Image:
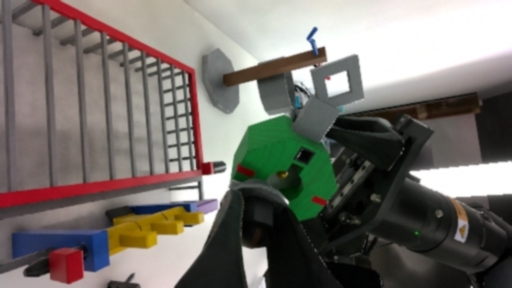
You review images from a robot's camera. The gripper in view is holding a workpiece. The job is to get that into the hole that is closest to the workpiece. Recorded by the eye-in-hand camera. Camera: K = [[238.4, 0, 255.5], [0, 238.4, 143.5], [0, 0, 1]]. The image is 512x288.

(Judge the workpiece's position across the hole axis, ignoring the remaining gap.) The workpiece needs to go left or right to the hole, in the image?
Right
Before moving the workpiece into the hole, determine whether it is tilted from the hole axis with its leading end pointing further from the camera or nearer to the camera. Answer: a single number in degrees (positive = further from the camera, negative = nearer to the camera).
-9.7
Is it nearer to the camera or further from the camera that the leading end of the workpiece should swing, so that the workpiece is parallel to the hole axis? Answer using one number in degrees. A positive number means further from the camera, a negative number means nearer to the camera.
+9.7
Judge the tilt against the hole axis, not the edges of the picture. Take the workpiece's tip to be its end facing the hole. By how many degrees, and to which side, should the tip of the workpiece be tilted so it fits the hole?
4.2° to the left
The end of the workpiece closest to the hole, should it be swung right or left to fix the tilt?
It should be swung left.
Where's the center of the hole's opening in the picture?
(284,186)
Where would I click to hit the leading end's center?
(255,190)
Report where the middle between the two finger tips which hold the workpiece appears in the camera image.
(254,211)
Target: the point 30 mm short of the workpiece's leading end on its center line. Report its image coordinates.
(252,232)
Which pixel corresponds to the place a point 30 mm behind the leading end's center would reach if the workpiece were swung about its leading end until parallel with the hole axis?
(255,225)
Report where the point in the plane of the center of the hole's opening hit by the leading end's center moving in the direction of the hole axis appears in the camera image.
(255,186)
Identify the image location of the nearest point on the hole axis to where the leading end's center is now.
(284,190)
